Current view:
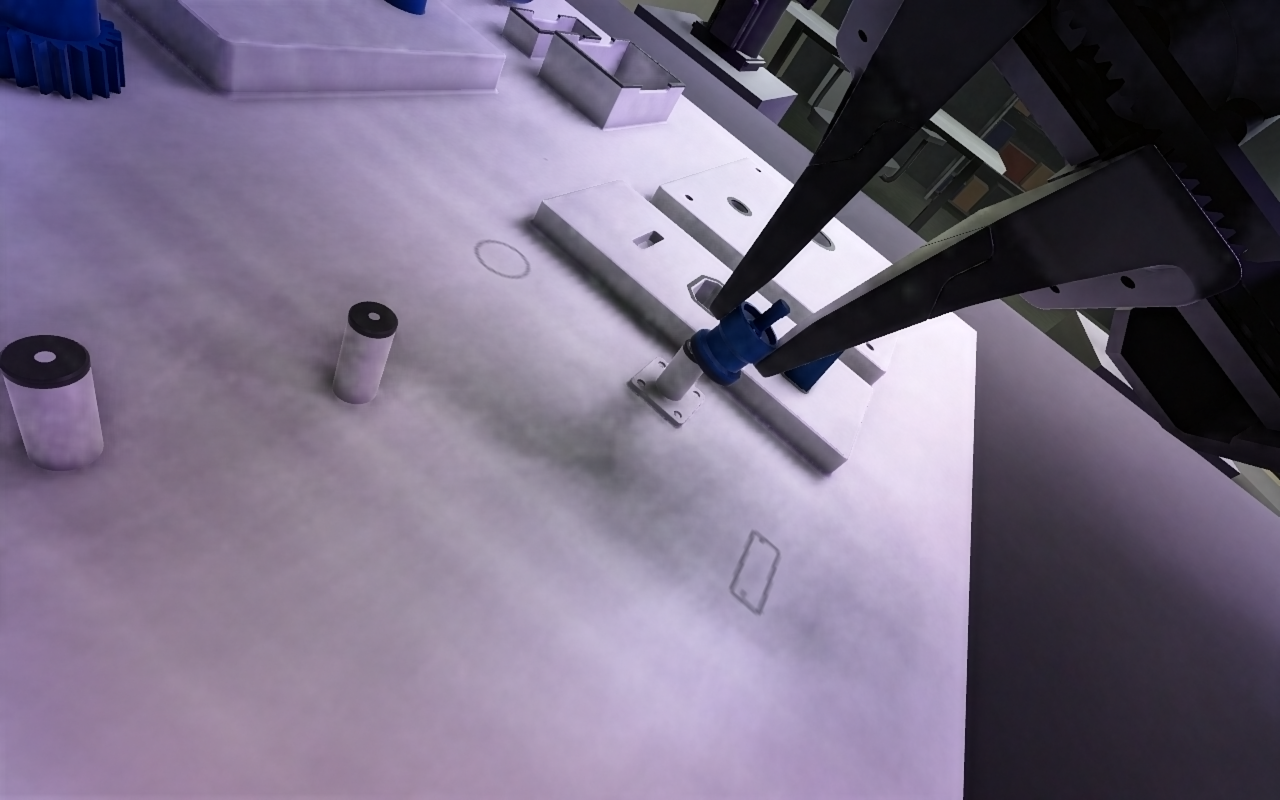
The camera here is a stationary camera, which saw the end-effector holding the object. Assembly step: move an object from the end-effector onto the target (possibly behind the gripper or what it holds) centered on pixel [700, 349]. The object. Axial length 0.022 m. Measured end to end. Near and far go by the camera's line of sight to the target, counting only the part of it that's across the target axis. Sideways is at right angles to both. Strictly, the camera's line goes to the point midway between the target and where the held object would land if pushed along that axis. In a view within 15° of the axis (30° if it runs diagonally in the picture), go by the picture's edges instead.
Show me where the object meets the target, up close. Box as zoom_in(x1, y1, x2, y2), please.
zoom_in(630, 260, 830, 460)
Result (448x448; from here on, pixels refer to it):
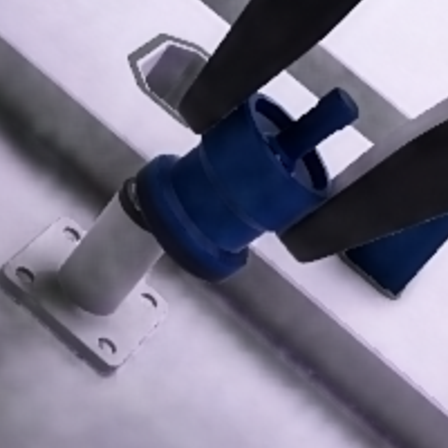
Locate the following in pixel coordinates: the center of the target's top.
(157, 201)
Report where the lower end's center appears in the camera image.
(180, 226)
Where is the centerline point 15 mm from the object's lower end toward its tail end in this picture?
(293, 142)
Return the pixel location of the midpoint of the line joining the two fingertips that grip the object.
(243, 195)
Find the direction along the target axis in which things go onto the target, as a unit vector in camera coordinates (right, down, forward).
[-0.47, 0.63, 0.62]
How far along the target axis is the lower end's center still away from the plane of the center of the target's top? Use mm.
4 mm
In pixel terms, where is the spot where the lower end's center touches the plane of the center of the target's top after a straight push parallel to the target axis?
(161, 249)
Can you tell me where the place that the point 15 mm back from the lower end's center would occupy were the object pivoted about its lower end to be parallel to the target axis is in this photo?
(264, 124)
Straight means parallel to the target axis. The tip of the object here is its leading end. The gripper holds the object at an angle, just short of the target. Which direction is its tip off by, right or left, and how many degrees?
Left, 13 degrees
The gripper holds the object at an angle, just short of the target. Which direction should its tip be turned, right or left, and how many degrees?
Right, 13 degrees
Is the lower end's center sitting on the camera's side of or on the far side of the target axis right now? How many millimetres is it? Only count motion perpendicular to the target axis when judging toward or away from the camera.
7 mm to the camera's side
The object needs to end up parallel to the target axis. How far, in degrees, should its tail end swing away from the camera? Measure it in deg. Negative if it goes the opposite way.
-7
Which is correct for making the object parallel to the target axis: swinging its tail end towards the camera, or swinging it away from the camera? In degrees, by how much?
7° towards
